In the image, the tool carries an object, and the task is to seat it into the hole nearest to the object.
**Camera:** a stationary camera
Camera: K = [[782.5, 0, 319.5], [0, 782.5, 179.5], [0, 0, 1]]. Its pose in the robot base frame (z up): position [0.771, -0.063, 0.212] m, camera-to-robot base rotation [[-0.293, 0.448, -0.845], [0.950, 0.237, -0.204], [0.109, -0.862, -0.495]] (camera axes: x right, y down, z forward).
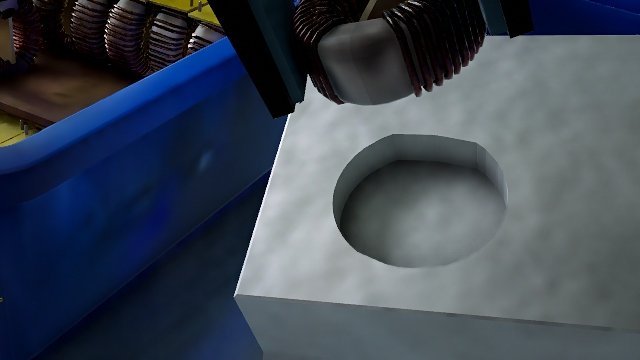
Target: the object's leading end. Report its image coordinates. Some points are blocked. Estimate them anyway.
(401, 59)

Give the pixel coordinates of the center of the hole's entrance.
(418, 194)

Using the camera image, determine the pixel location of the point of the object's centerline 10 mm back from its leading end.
(385, 17)

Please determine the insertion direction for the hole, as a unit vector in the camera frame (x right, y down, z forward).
[0.19, 0.61, 0.77]

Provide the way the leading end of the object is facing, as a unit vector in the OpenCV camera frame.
[0.37, 0.72, 0.59]

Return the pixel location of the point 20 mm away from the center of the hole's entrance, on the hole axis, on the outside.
(409, 139)

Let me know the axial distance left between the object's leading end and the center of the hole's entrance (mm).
39

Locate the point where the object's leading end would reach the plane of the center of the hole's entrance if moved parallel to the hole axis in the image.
(418, 176)

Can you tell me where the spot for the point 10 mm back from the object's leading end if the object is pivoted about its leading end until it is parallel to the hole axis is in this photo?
(395, 21)

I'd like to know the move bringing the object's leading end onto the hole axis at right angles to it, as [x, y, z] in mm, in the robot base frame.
[4.8, 1.2, -2.1]

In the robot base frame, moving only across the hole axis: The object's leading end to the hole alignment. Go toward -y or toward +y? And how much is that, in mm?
1 mm +y

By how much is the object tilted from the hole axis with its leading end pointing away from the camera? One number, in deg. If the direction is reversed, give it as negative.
-12

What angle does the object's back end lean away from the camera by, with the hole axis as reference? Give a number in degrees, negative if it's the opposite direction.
12

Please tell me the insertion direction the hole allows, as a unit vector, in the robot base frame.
[-0.43, 0.17, -0.89]

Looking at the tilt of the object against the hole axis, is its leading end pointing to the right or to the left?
right

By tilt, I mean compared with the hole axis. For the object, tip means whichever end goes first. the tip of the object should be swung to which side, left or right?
left

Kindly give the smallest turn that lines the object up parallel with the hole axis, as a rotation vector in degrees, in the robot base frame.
[-12, 7, 7]

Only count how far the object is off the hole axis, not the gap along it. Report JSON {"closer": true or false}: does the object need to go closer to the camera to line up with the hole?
{"closer": true}

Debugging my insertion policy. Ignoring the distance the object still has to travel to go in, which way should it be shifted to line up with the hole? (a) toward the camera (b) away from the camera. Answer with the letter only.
a
